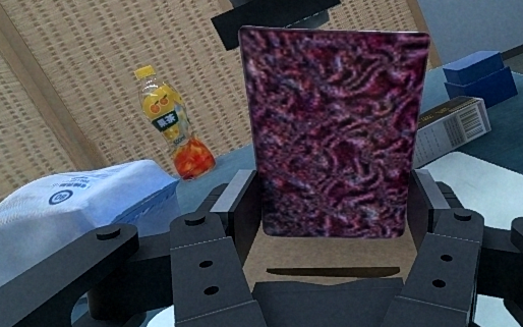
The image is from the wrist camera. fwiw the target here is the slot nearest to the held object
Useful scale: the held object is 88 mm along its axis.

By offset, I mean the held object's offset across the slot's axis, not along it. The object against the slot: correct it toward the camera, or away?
away
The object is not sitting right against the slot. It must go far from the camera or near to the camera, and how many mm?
Far from the camera, by 8.7 mm.
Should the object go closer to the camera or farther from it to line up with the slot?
Farther
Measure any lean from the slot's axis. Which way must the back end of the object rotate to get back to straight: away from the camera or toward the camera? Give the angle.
Away from the camera, 8°
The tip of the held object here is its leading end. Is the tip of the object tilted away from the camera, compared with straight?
Yes
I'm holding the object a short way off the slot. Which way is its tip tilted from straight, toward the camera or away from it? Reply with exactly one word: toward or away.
away
